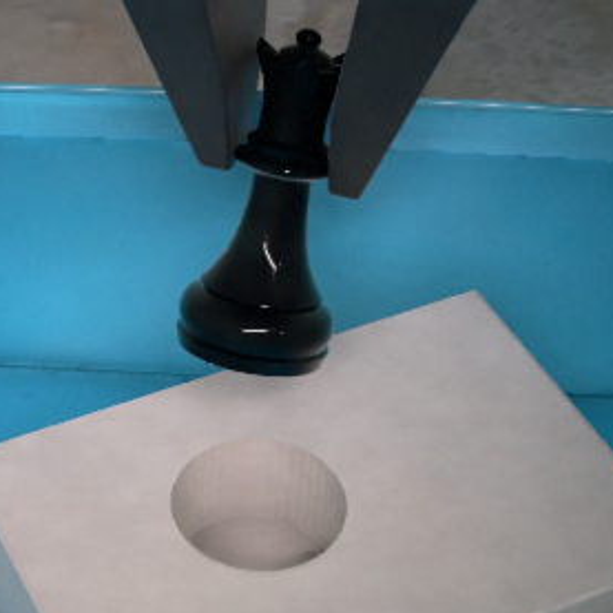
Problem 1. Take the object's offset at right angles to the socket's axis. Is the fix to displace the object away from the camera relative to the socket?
No
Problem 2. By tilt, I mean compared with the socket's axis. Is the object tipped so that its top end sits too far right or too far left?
right
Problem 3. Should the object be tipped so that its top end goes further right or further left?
left
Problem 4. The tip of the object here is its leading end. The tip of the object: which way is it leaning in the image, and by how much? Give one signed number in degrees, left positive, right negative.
7°
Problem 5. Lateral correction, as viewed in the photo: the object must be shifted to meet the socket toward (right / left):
Right
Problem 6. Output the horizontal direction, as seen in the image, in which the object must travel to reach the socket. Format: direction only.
right
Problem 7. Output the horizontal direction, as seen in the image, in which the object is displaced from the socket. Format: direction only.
left
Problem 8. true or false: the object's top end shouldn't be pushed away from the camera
true
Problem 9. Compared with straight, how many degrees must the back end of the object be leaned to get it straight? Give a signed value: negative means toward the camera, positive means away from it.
-26°
